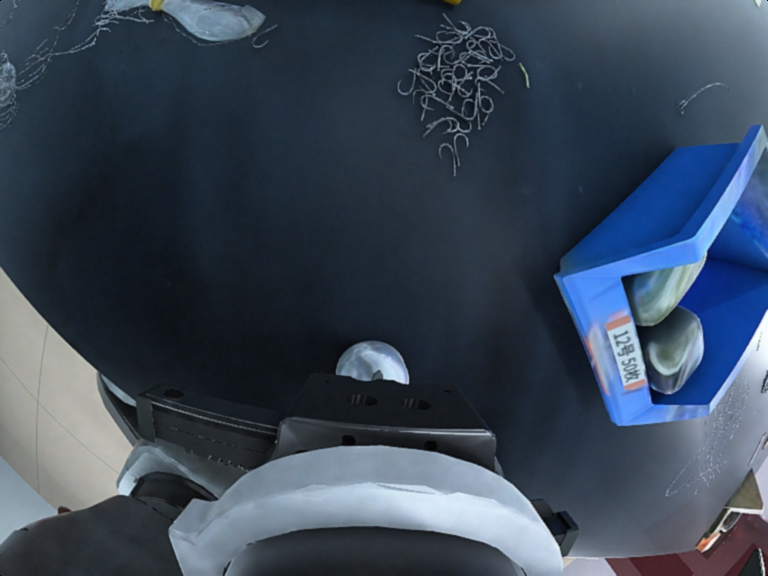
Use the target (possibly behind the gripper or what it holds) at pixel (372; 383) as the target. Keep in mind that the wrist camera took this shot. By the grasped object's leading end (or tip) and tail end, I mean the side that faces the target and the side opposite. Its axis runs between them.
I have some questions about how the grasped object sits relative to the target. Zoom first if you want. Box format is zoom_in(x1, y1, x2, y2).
zoom_in(310, 310, 450, 450)
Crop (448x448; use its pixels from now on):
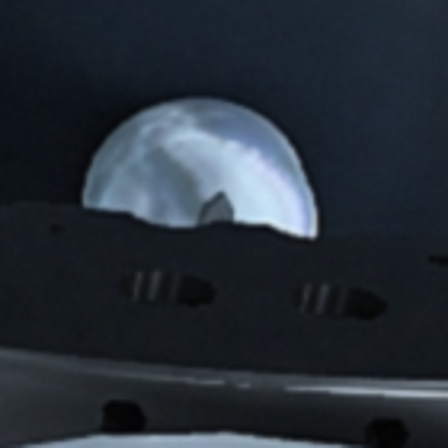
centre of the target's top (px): (201, 236)
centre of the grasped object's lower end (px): (207, 245)
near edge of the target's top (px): (182, 133)
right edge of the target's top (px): (314, 214)
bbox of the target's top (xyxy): [86, 131, 314, 330]
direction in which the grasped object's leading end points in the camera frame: [0.01, -0.21, 0.98]
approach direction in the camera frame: [-0.12, -0.22, 0.97]
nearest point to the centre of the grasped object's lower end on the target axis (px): (205, 260)
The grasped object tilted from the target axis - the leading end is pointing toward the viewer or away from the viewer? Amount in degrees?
away, 1°
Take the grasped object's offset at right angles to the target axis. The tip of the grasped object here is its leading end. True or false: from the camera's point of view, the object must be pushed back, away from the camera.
True
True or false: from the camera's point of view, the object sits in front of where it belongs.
True
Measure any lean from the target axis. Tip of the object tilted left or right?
Right
